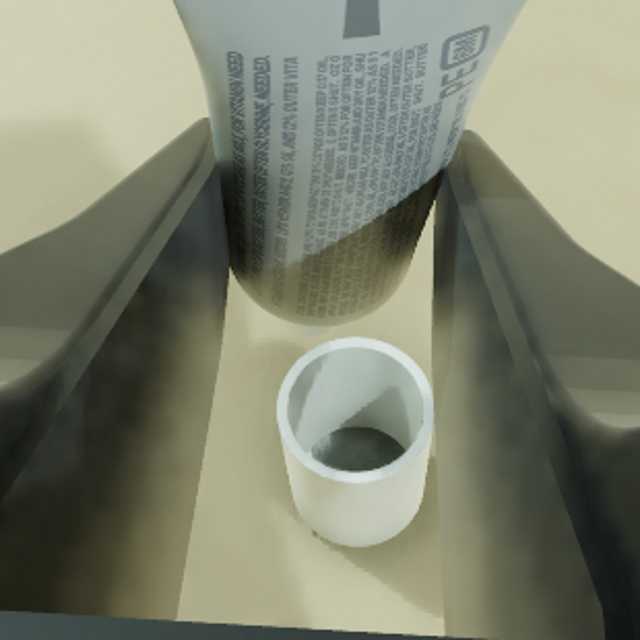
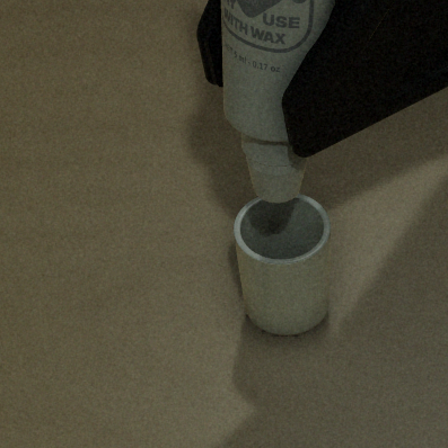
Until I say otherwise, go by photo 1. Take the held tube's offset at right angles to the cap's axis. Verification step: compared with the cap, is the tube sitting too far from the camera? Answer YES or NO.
YES
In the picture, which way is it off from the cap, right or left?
left
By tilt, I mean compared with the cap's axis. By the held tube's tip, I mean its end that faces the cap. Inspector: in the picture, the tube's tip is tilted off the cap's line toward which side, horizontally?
Left
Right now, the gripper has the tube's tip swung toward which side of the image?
Left
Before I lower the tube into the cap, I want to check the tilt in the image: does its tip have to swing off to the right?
Yes
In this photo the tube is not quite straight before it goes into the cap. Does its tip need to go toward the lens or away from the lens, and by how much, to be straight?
Toward the lens, 8°
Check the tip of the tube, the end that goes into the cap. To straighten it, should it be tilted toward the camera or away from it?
Toward the camera
